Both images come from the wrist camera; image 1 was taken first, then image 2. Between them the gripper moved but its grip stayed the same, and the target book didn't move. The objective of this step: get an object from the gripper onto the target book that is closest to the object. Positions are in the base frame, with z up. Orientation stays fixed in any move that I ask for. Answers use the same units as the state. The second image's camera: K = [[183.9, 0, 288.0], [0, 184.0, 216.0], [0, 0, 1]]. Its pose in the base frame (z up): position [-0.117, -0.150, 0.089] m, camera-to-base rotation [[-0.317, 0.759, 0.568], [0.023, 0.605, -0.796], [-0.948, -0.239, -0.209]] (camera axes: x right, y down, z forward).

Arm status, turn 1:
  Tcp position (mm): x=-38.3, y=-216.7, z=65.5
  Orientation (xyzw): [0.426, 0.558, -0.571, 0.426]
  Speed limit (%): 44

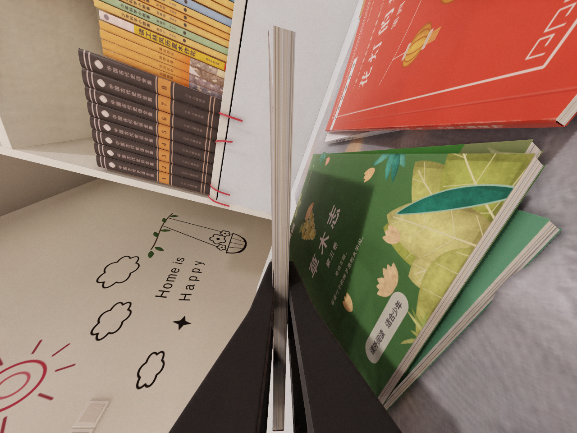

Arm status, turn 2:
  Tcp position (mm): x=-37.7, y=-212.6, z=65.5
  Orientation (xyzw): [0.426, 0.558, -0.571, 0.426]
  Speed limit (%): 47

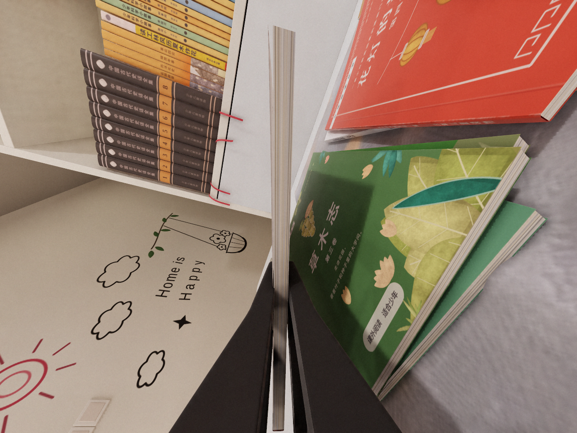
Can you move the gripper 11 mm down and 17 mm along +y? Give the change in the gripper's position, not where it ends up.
x=0.0, y=17.0, z=-11.0
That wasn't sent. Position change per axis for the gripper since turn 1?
x=0.6, y=4.1, z=0.0
